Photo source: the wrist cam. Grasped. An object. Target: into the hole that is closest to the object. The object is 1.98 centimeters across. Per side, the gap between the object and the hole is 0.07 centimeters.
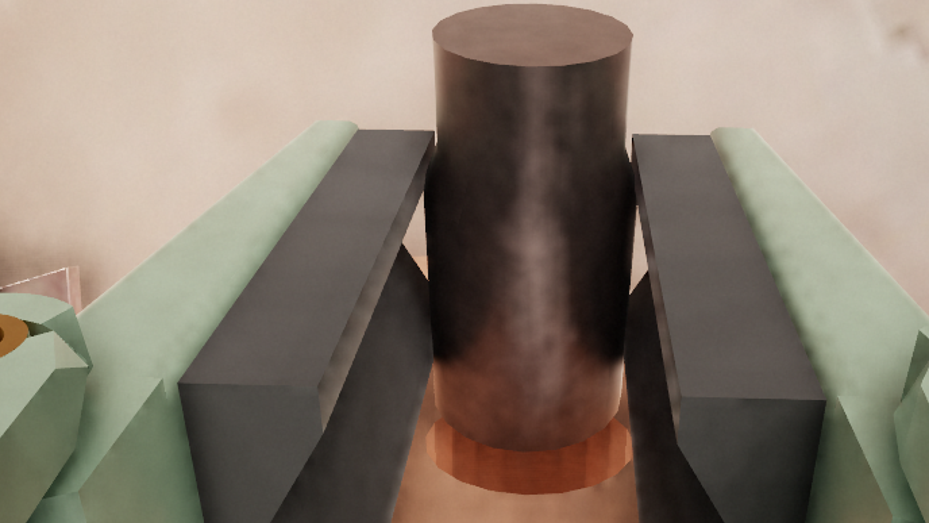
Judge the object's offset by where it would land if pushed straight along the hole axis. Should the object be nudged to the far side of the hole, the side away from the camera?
No
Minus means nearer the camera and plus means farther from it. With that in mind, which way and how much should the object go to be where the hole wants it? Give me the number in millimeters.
-5.7 mm
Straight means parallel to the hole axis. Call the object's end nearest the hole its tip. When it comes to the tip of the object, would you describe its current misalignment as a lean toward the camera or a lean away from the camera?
Away
